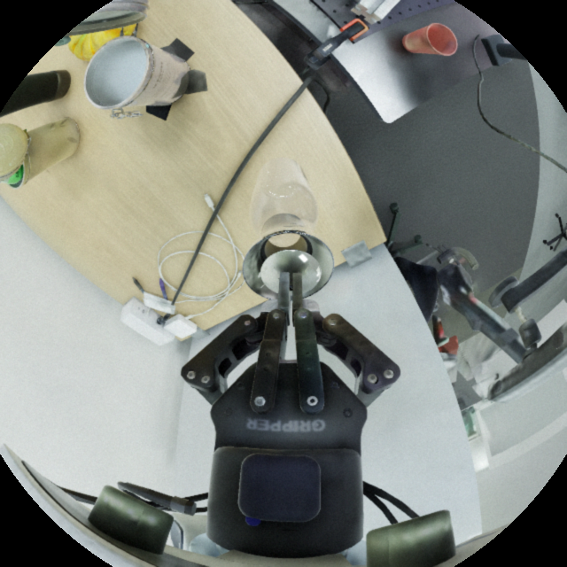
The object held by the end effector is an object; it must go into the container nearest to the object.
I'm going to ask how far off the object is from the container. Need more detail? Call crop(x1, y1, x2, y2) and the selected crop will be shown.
crop(200, 180, 380, 360)
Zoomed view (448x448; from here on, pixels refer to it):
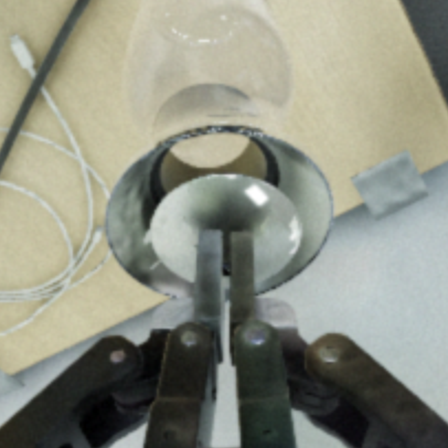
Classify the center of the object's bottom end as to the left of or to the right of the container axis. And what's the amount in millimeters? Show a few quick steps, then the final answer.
Leading end at (225, 222), container at (221, 226)
Gap along the axis ≈ 2.3 mm
Pushed straight in, it lands at (225, 217)
Its miss has a component of 4.3 px to the right
Scale that way ≈ 2.85 px/mm
Offset = 4.3 / 2.85 = 1.5 mm
Final answer: right, 1.5 mm
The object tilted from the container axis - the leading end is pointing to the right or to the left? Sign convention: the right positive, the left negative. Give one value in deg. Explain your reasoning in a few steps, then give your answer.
Leading end at (225, 222)
20 mm back along its center line: (226, 262)
If it were straight, that would be at (230, 263)
The difference has a component of 4.0 px to the left
At about 3.12 px/mm, that's 4.0 / 3.12 = 1.3 mm
Its tail end leans asin(1.3 / 20) = 4° that way, so its leading end points to the right
Final answer: 4
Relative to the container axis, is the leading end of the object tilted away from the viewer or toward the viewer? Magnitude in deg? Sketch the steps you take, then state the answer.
Leading end at (225, 222)
20 mm back along its center line: (226, 262)
If it were straight, that would be at (230, 263)
The difference has a component of 1.1 px toward the viewer
At about 2.17 px/mm, that's 1.1 / 2.17 = 0.5 mm
Its tail end leans asin(0.5 / 20) = 1° that way, so its leading end points away from the viewer
Final answer: away, 1°
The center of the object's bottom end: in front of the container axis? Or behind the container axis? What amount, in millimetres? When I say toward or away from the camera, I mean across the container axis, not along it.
in front, 4.2 mm
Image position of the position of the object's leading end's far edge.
(230, 267)
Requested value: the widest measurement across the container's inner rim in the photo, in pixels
221 px
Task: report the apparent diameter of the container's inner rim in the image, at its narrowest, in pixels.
165 px
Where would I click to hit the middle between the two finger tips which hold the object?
(226, 253)
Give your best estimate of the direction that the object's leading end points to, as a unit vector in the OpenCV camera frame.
[0.01, -0.70, 0.72]
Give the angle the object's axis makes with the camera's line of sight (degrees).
40°
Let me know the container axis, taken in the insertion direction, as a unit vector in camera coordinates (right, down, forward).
[-0.05, -0.71, 0.70]
